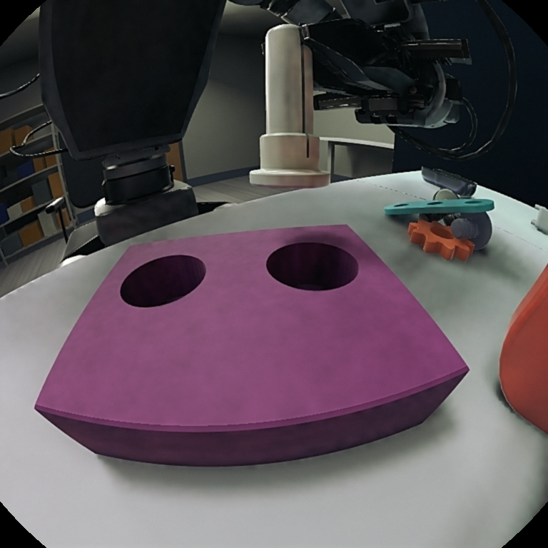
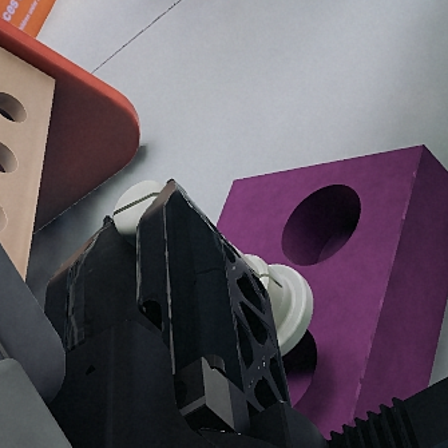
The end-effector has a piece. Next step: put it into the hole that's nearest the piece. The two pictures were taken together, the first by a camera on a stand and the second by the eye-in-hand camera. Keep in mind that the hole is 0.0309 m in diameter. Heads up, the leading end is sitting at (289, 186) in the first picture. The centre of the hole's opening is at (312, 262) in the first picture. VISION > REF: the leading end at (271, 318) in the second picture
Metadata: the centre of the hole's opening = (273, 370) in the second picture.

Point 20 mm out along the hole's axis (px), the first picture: (315, 204)
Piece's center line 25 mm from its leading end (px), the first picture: (289, 115)
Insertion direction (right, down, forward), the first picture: [0.03, 0.84, 0.55]
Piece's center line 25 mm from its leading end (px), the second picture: (218, 273)
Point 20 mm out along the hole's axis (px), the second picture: (230, 338)
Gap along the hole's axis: 0.0223 m
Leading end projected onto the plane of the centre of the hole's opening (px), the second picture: (319, 356)
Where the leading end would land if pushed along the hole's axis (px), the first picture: (290, 243)
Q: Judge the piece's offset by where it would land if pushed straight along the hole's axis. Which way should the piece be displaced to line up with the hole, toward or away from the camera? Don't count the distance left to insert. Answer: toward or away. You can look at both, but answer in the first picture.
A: toward
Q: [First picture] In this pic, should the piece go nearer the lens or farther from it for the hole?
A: Nearer
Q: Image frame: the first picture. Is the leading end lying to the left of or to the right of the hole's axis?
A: Left
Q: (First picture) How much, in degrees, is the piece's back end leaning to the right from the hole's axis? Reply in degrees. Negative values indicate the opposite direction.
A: 0.6
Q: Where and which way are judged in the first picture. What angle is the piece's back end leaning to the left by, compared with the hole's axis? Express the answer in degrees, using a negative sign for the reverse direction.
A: -0.6
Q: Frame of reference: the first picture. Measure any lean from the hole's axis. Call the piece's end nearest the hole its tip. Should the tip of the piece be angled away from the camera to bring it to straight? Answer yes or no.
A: yes
